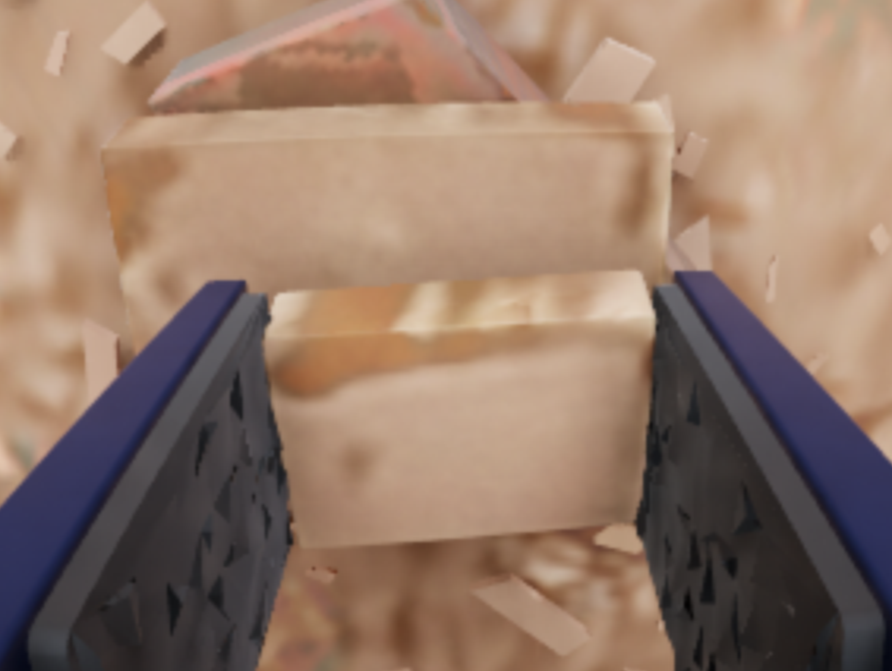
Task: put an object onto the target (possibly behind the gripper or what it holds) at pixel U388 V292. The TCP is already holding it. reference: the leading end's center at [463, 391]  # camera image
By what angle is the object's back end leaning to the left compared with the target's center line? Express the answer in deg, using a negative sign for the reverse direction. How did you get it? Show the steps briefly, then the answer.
Leading end at [463, 391]
10 mm back along its center line: [463, 456]
If it were straight, that would be at [463, 459]
The difference has a component of 0.1 px to the right
At about 11.64 px/mm, that's 0.1 / 11.64 = 0.0 mm
Its back end leans asin(0.0 / 10) = 0° that way
Final answer: 0
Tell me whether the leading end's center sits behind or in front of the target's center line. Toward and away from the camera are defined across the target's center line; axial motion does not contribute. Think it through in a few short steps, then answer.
Leading end at [463, 391], target at [388, 292]
Gap along the axis ≈ 8.3 mm
Pushed straight on, it lands at [463, 343]
Its miss has a component of 46.5 px away from the viewer
Scale that way ≈ 8.6 px/mm
Offset = 46.5 / 8.6 = 5.4 mm
Final answer: behind
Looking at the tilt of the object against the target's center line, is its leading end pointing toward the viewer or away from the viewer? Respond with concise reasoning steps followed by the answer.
If it were straight, the object would be seen about 36° from end-on
It's seen about 34° from end-on
Its back end leans 36 - 34 = 2° toward the viewer, so its leading end points away from the viewer
Final answer: away
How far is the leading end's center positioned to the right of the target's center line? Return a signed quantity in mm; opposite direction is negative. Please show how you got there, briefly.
Leading end at [463, 391], target at [388, 292]
Gap along the axis ≈ 8.3 mm
Pushed straight on, it lands at [463, 343]
Its miss has a component of 77.9 px to the right
Scale that way ≈ 10.1 px/mm
Offset = 77.9 / 10.1 = 7.7 mm
Final answer: 7.7
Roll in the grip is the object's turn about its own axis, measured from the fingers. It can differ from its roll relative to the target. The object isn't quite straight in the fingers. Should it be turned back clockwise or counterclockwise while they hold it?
It should be turned back clockwise, 3 degrees.
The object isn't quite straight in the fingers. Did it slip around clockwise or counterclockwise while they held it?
It slipped around counterclockwise, 3 degrees.
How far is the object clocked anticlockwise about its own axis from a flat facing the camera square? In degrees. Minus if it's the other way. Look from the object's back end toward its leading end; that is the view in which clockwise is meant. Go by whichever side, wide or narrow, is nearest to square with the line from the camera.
4
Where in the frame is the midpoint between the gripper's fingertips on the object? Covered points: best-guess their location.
[462, 418]
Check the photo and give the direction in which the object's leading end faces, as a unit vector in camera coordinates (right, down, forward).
[-0.02, -0.53, 0.85]
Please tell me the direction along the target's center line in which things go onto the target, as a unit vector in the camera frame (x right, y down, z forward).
[-0.02, -0.56, 0.83]
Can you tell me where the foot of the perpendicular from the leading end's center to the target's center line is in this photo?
[383, 338]
